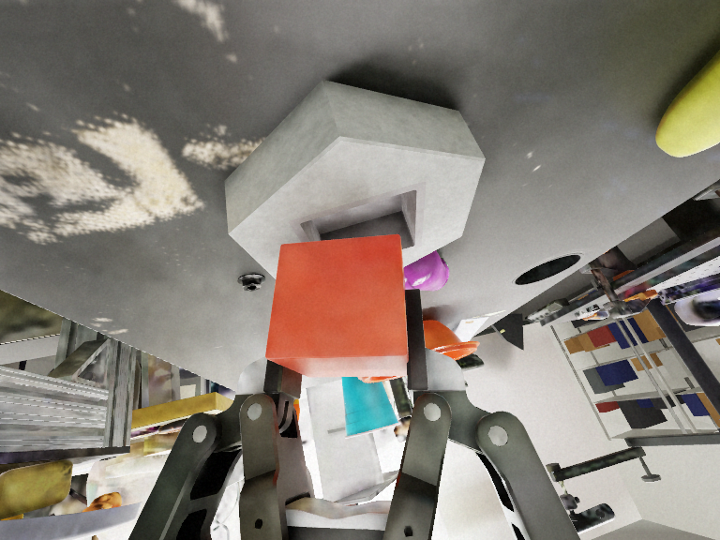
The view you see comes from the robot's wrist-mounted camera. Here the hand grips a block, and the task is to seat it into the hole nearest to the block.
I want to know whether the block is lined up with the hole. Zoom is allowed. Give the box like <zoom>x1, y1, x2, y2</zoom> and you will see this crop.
<zoom>150, 100, 480, 430</zoom>
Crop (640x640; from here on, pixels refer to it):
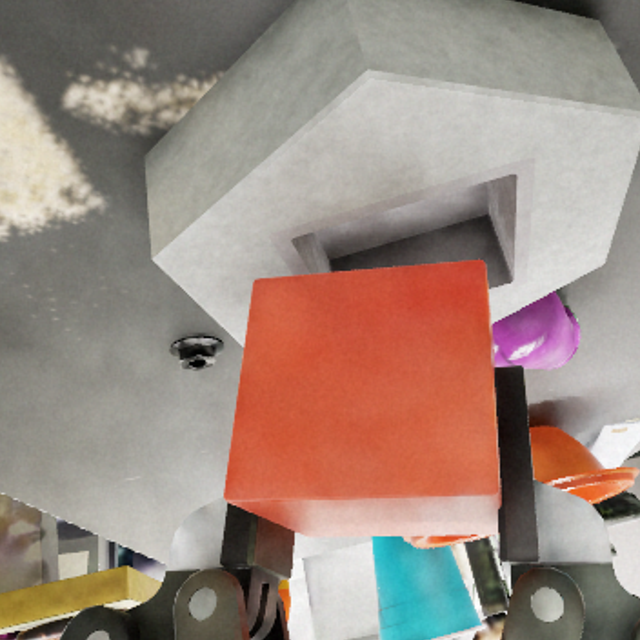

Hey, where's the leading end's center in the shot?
(387, 320)

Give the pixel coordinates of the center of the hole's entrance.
(417, 263)

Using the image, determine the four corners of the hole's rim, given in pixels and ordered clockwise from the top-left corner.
(289, 239), (517, 172), (513, 282), (344, 330)

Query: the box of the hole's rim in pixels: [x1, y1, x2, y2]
[289, 172, 517, 330]

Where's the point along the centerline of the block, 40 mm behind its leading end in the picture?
(383, 498)

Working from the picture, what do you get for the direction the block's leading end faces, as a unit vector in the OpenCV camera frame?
[0.01, -0.90, 0.44]

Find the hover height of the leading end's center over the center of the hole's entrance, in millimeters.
13.8 mm

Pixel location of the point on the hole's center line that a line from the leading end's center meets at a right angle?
(432, 313)

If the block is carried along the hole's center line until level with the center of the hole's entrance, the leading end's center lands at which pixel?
(375, 269)

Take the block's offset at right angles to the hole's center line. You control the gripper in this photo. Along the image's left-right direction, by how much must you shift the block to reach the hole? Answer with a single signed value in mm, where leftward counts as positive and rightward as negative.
-10.3 mm

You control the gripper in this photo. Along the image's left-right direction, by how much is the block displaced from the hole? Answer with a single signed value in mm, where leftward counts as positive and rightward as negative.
+10.3 mm

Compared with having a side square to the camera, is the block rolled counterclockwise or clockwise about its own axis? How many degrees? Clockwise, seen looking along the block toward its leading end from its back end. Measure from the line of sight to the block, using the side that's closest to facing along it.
Counterclockwise, 12°

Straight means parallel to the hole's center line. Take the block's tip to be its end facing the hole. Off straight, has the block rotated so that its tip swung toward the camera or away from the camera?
Away from the camera

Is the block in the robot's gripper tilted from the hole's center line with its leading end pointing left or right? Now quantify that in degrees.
Right, 14°

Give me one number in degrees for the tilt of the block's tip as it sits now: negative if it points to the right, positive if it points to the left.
-14°

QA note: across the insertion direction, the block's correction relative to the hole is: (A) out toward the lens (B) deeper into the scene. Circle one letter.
B

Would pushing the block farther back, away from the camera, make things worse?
No
